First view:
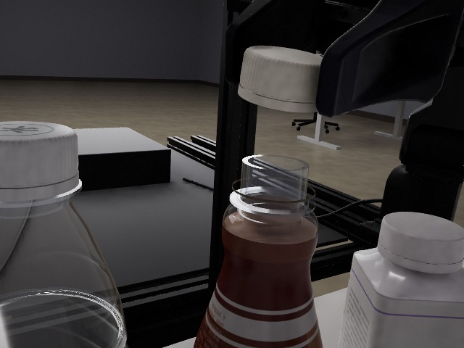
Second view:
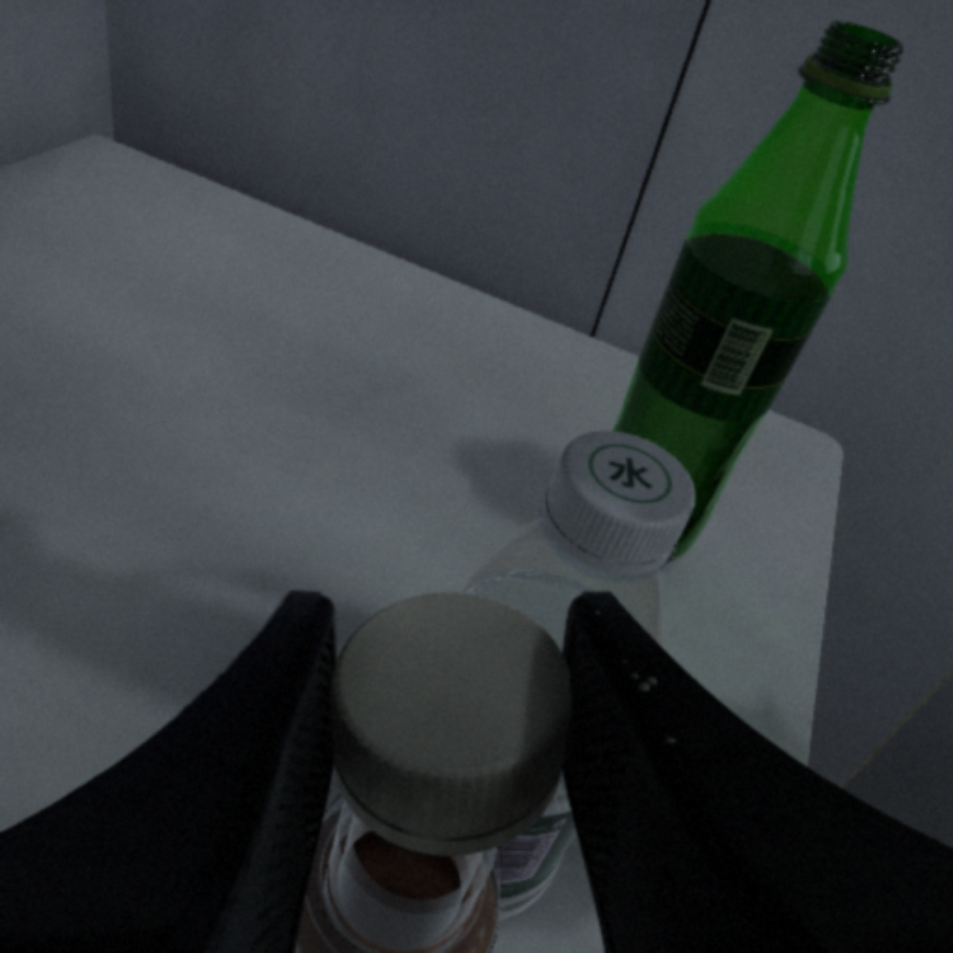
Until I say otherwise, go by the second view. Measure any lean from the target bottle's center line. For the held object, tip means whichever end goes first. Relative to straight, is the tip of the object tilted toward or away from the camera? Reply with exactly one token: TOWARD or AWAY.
TOWARD
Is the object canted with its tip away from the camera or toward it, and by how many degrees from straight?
Tip toward the camera, 2°
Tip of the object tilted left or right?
Right
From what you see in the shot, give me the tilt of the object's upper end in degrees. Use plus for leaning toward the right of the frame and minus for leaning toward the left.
-10°
